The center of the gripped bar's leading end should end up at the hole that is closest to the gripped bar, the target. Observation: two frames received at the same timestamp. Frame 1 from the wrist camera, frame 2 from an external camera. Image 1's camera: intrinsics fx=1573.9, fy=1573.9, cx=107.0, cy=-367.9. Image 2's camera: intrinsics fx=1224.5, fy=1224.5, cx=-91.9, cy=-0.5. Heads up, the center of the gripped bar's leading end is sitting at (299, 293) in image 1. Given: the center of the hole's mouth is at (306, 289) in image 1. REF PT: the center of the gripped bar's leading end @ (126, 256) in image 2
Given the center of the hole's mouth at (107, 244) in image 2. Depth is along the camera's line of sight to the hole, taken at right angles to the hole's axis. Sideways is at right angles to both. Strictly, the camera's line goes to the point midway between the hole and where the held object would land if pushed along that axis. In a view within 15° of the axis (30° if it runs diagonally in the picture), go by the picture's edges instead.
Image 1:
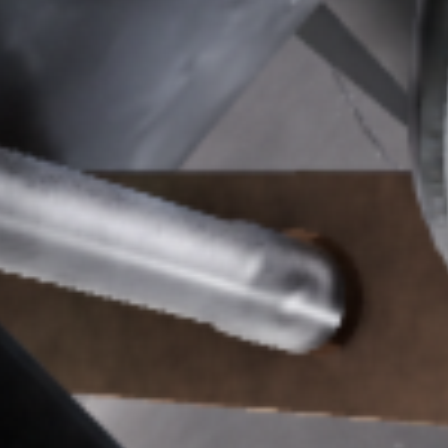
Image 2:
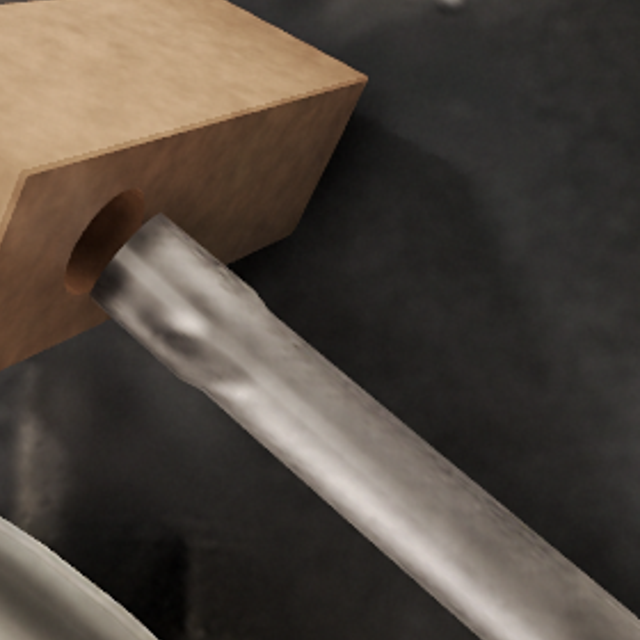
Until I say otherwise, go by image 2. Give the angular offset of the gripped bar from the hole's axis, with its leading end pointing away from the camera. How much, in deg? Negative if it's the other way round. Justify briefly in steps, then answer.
If it were straight, the gripped bar would be seen about 70° from end-on
It's seen about 81° from end-on
Its rear end leans 81 - 70 = 11° farther from the camera, so its leading end points closer to the camera
=> -11

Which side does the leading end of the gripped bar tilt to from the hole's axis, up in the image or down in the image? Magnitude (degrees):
Up, 5 degrees
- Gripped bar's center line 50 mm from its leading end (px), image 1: (33, 212)
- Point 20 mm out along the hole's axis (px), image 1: (229, 292)
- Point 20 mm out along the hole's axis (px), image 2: (249, 346)
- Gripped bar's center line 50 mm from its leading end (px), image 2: (511, 590)
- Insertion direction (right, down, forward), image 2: [-0.68, -0.45, 0.58]
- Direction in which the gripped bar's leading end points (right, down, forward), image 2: [-0.70, -0.59, 0.41]
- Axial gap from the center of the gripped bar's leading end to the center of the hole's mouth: 3.0 mm
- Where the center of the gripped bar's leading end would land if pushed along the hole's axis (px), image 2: (106, 242)
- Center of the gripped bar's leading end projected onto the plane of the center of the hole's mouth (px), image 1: (309, 292)

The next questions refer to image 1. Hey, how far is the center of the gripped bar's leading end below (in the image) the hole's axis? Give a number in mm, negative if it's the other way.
+0.4
